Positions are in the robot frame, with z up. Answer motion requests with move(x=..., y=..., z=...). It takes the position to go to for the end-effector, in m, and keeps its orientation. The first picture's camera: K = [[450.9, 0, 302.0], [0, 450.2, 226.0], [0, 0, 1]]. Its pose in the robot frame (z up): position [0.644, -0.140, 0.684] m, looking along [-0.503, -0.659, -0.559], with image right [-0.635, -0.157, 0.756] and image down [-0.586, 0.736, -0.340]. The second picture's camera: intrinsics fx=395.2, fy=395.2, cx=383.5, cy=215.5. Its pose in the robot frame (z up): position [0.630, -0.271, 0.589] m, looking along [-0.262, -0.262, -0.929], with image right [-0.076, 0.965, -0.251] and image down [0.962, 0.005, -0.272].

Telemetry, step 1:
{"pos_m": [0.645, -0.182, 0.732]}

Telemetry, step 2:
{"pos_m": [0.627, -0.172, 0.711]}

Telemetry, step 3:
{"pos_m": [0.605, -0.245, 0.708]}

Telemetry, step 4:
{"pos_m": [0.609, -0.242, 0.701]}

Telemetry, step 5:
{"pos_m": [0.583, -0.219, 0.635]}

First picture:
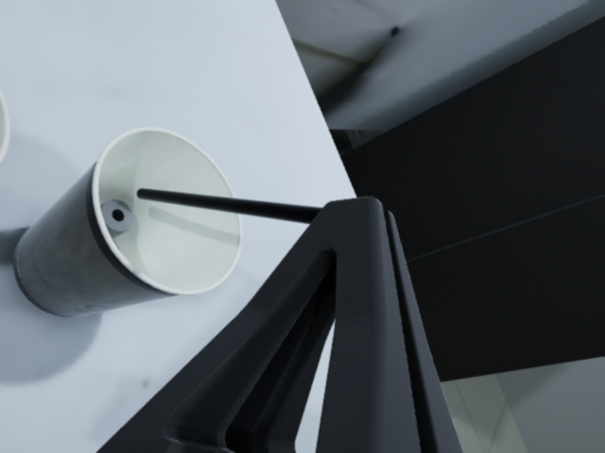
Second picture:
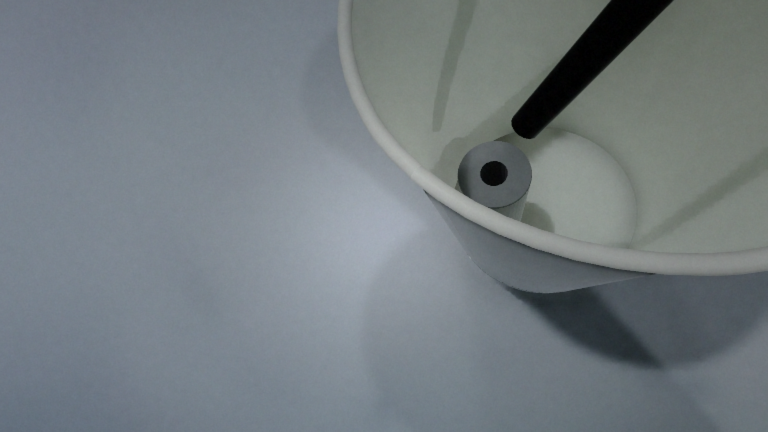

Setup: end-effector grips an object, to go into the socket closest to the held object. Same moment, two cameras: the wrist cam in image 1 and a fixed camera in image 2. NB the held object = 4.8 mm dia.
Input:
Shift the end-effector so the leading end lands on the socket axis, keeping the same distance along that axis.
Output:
move(x=0.579, y=-0.224, z=0.635)

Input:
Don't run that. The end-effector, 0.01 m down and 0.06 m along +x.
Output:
move(x=0.643, y=-0.219, z=0.625)

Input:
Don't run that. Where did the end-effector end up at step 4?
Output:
[0.609, -0.242, 0.701]
